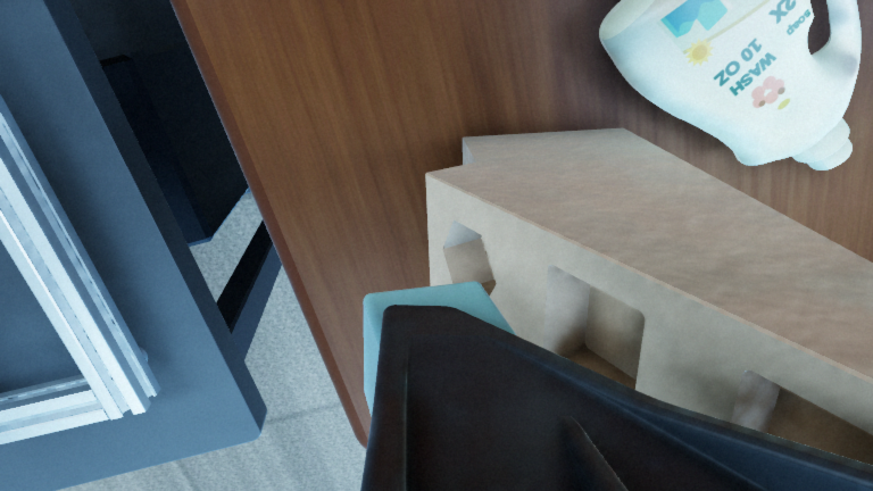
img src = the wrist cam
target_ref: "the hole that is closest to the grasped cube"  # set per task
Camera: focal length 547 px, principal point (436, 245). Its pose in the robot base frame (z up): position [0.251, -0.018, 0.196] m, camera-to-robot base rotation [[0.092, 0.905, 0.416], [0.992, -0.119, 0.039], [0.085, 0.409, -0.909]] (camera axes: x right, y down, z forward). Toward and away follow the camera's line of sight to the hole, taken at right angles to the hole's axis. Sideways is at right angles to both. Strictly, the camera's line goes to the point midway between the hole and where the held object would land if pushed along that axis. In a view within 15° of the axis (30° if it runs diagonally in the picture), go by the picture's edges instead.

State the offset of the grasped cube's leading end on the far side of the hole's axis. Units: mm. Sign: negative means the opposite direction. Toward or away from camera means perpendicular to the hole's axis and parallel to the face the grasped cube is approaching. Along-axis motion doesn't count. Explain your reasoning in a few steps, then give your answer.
Leading end at (496, 363), hole at (586, 343)
Gap along the axis ≈ 24.0 mm
Pushed straight in, it lands at (589, 324)
Its miss has a component of 10.1 px nearer to the camera
Scale that way ≈ 3.03 px/mm
Offset = 10.1 / 3.03 = 3.3 mm
=> -3.3
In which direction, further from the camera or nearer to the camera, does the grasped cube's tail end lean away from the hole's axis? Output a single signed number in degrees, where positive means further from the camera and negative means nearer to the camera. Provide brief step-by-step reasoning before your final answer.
If it were straight, the grasped cube would be seen about 61° from end-on
It's seen about 69° from end-on
Its tail end leans 69 - 61 = 8° further from the camera, so its leading end points nearer to the camera
=> 8
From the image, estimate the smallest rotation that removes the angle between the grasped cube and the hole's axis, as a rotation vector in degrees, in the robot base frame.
[-13, 3, 3]
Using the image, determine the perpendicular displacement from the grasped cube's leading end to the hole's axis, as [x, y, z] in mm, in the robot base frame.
[4.7, -0.3, -0.1]
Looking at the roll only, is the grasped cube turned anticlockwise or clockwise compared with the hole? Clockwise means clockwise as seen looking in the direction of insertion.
clockwise
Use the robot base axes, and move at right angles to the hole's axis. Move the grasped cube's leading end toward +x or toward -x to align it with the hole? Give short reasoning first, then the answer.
Move toward the bottom of the picture ≈ 3.3 mm, along [0.74, 0.26, 0.62]
Move further from the camera ≈ 3.3 mm, along [0.67, -0.36, -0.65]
x: 3.3 × 0.74 + 3.3 × 0.67 = 4.7 mm
=> +x
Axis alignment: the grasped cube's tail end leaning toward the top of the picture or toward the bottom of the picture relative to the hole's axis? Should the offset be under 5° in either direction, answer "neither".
up
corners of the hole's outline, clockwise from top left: (548, 262), (646, 314), (629, 430), (542, 364)
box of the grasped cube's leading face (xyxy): [469, 277, 531, 455]
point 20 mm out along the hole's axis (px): (512, 375)
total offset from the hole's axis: 4.7 mm
